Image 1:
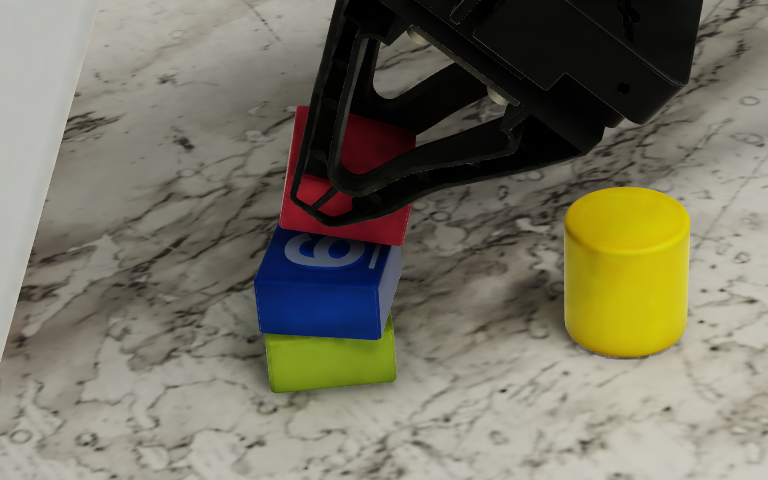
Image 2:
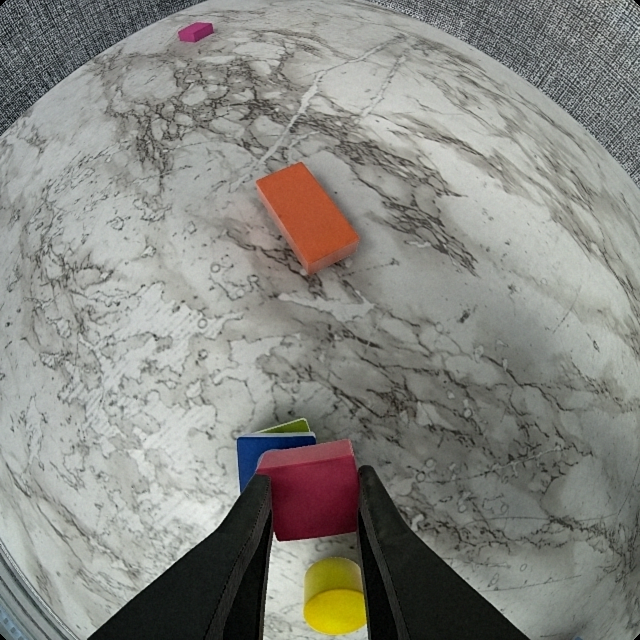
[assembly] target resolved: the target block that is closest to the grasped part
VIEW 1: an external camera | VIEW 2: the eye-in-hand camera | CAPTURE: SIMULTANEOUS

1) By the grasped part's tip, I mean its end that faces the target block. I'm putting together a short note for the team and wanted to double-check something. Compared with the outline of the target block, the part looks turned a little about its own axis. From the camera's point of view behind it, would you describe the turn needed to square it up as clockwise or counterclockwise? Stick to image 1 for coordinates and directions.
Clockwise
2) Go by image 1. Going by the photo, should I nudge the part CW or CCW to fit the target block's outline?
Nudge it 8° CW.
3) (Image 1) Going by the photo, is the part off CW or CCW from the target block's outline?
It's off 8° CCW.
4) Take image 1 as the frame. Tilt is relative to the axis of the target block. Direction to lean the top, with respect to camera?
Away from the camera.
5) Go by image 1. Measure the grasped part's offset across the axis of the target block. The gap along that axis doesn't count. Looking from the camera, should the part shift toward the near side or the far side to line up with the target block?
Near side
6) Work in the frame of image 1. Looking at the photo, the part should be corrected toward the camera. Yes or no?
Yes
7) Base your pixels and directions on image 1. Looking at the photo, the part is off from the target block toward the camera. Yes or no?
No
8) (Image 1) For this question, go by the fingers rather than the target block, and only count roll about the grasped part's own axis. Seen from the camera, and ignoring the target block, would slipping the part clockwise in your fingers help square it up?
Yes
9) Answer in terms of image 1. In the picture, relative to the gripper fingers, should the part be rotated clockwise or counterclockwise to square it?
It should be rotated clockwise.
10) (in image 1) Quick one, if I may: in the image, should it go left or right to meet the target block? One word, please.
left
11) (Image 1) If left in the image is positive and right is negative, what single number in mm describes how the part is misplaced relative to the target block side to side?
-5 mm
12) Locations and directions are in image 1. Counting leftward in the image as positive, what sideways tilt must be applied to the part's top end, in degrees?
12°
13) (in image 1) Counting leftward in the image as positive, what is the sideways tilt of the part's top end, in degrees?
-12°
